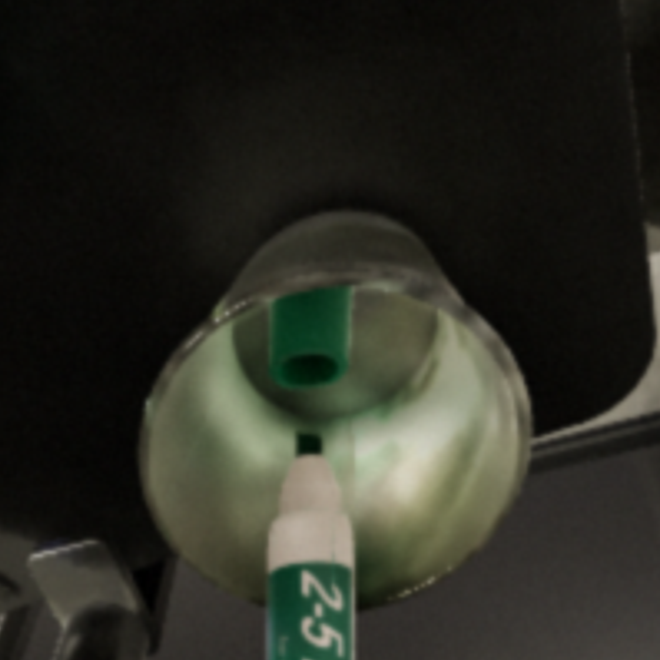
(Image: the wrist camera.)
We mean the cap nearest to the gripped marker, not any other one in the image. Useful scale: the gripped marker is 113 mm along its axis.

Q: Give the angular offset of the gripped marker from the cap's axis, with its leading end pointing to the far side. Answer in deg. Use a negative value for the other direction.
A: 1.5
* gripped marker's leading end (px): [306, 432]
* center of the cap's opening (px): [308, 370]
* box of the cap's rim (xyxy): [278, 353, 338, 385]
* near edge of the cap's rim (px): [308, 354]
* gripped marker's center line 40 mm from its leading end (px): [307, 620]
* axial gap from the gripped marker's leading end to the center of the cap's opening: 13.8 mm
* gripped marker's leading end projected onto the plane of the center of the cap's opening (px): [307, 369]
